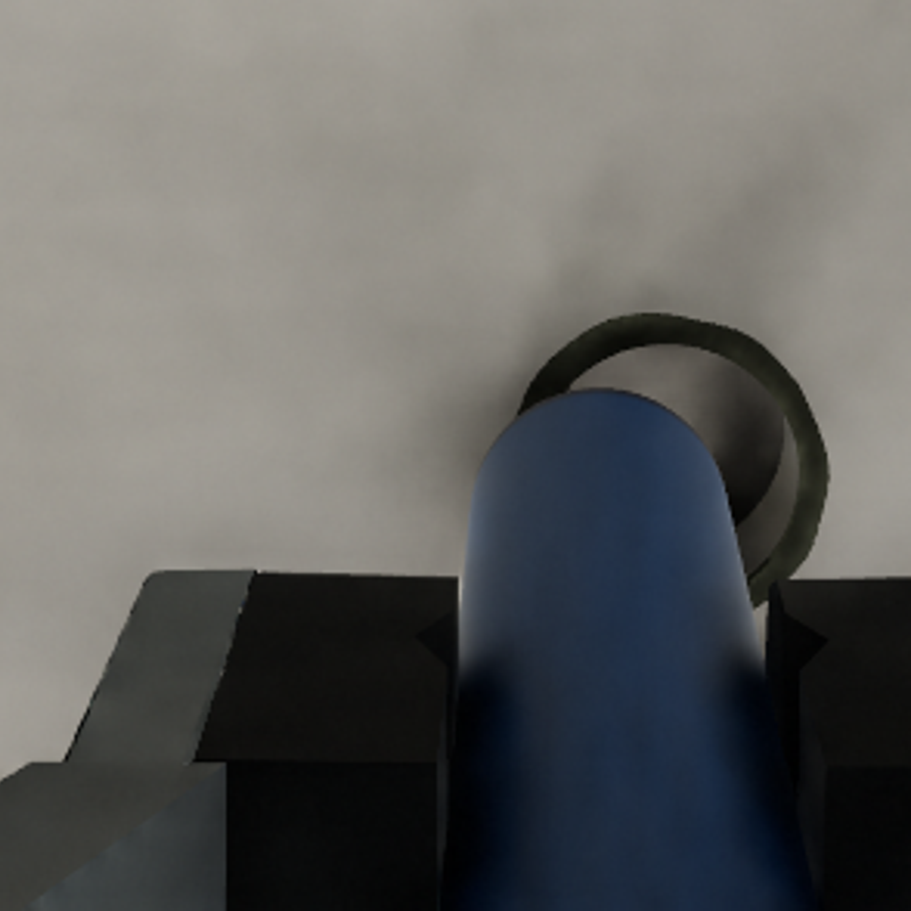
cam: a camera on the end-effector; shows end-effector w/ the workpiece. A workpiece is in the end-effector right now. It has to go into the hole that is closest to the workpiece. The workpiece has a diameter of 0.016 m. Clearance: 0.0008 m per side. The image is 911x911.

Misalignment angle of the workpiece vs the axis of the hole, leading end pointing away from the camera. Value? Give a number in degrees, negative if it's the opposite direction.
1

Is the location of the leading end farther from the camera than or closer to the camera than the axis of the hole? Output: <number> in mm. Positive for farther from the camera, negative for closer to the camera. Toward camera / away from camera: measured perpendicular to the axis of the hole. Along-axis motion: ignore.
-1.9

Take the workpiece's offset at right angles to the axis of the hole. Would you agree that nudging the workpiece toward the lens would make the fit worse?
Yes

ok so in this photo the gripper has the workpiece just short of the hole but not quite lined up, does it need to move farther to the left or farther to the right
farther to the right

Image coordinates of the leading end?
[598, 512]

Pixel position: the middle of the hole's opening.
[666, 477]

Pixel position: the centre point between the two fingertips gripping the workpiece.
[610, 702]

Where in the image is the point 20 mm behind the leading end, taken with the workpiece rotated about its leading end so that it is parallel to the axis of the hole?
[610, 698]

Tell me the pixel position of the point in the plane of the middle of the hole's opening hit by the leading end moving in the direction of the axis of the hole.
[594, 457]
